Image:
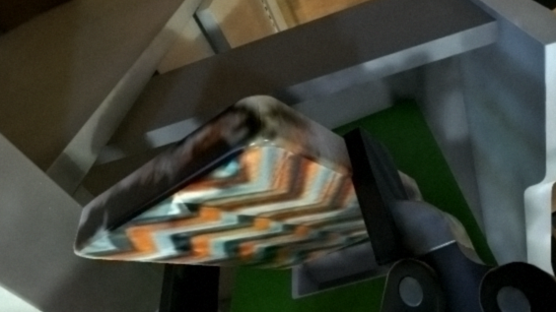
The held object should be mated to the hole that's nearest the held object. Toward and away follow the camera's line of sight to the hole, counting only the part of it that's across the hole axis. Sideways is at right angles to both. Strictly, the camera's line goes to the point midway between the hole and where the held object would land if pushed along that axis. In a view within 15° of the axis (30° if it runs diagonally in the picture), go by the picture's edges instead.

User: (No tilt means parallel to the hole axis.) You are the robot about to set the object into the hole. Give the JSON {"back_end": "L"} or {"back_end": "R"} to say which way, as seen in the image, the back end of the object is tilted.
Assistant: {"back_end": "L"}

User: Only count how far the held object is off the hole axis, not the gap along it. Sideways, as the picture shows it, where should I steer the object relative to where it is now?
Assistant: Further left

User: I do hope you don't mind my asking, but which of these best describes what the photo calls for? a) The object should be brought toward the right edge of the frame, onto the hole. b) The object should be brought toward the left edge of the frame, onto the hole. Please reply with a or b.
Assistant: b

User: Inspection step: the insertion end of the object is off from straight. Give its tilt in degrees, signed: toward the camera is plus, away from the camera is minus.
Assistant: -11.9°

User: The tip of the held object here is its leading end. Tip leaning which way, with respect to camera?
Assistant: Away from the camera.

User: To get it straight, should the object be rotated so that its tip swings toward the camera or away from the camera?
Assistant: Toward the camera
